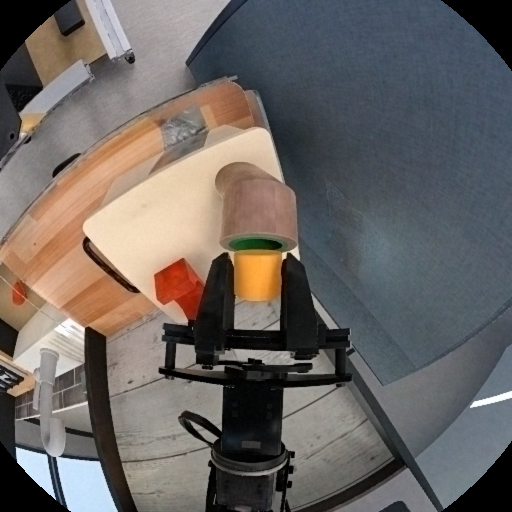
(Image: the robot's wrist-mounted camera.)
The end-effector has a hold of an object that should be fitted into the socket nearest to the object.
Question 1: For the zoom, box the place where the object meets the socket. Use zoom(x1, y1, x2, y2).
zoom(210, 220, 320, 330)
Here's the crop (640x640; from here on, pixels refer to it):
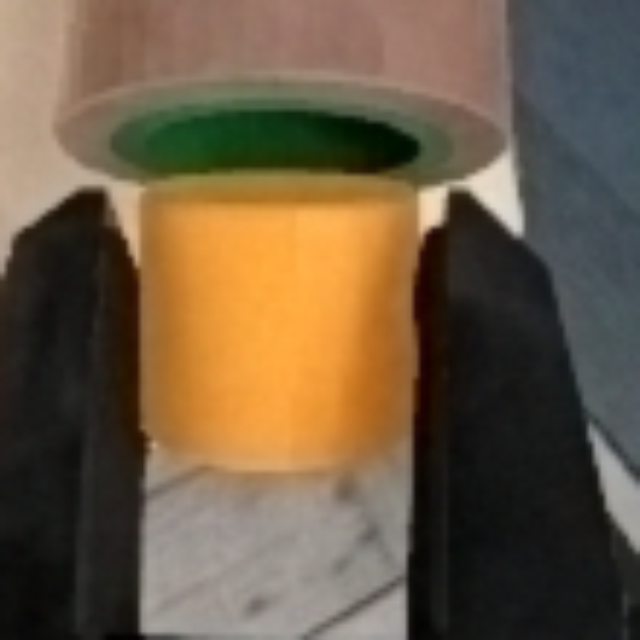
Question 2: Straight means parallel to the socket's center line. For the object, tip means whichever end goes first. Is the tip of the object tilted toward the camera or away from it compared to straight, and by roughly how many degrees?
Toward the camera, 20.9°
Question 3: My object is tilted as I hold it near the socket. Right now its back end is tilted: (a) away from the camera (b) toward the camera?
a
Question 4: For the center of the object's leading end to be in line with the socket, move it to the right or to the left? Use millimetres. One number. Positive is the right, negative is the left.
0.3
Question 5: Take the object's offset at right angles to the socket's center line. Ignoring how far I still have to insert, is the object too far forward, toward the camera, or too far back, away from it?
It's too far forward.
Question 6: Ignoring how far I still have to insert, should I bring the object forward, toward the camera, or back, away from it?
I should bring it back.
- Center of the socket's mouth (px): (282, 150)
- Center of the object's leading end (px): (278, 184)
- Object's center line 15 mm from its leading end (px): (278, 335)
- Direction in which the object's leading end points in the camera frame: [0.00, -0.99, -0.14]
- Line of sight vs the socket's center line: 74.5 deg
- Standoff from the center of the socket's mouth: 4.8 mm
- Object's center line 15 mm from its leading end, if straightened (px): (275, 338)
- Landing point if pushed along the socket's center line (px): (279, 137)
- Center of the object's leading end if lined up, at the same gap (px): (281, 196)
